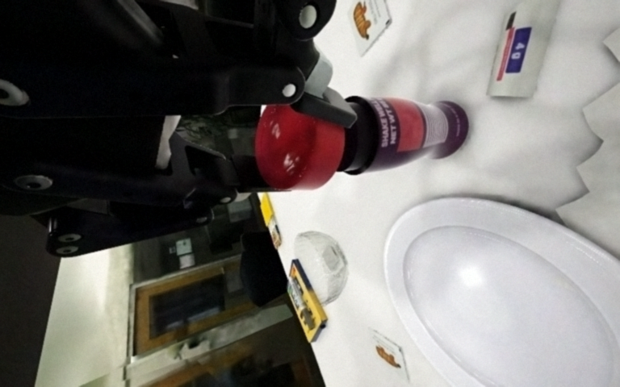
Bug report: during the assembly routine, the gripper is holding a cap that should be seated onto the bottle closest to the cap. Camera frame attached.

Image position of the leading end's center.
(308, 146)
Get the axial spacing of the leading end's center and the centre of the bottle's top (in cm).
2.25
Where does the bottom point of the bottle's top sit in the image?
(337, 172)
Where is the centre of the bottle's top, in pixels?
(335, 138)
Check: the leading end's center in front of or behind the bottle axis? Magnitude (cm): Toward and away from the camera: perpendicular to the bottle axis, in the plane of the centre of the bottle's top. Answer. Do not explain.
0.58 cm in front
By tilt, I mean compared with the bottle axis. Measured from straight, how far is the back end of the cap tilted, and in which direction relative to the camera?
17.0°, toward the camera
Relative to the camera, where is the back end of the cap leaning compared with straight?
Toward the camera
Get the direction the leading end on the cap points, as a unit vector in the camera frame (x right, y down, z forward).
[0.71, -0.01, 0.71]
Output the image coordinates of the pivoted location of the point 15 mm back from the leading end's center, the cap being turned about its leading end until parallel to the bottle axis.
(283, 148)
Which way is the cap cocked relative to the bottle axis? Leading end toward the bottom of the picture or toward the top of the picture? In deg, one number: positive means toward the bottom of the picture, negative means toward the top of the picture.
12.4
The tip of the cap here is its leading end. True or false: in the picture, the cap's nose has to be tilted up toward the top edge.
True
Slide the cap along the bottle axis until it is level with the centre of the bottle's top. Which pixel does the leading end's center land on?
(341, 143)
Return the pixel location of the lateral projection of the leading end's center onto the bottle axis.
(303, 141)
